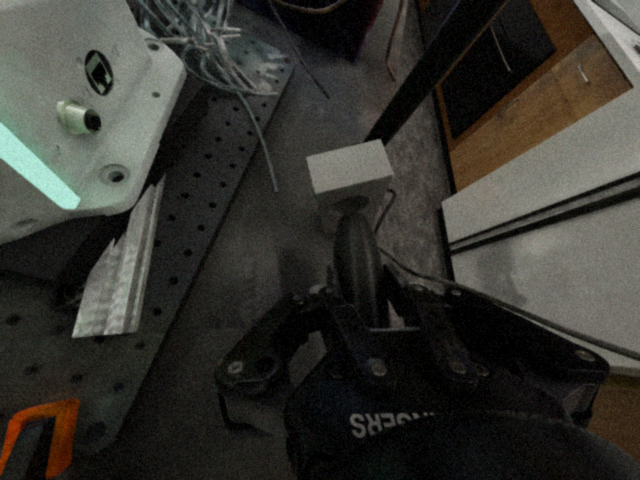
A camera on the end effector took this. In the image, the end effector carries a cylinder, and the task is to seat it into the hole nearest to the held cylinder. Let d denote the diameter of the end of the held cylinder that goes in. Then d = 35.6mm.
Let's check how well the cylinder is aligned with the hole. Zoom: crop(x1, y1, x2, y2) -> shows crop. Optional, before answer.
crop(260, 170, 440, 350)
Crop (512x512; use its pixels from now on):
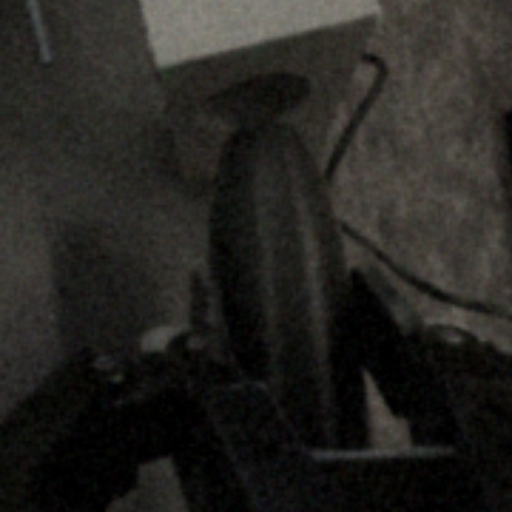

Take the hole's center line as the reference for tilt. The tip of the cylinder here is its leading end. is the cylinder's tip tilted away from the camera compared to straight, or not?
yes

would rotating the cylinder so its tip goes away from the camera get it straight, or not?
no

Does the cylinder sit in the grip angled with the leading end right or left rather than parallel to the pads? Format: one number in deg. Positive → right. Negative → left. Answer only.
-1

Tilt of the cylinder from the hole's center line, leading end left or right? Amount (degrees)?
Right, 9°

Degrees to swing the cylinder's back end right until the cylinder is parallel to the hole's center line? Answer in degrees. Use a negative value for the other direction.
9

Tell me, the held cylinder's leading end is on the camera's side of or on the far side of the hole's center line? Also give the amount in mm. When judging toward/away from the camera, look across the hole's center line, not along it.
Hard to tell from this view: somewhere between 8.0 mm to the camera's side and 2.0 mm to the far side. I'd look again from closer, or from another side.

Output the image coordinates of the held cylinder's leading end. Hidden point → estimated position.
(263, 138)

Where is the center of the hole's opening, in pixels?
(253, 104)

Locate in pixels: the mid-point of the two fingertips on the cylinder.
(278, 301)

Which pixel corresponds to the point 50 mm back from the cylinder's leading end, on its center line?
(280, 300)

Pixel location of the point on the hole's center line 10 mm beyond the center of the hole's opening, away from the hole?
(261, 133)

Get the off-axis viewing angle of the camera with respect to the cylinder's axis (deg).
64°

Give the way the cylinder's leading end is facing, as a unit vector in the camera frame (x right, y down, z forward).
[-0.04, -0.93, 0.36]

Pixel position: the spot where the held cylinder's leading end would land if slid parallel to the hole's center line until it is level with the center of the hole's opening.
(253, 104)

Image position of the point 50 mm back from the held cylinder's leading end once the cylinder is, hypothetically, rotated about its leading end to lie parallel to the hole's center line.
(309, 298)
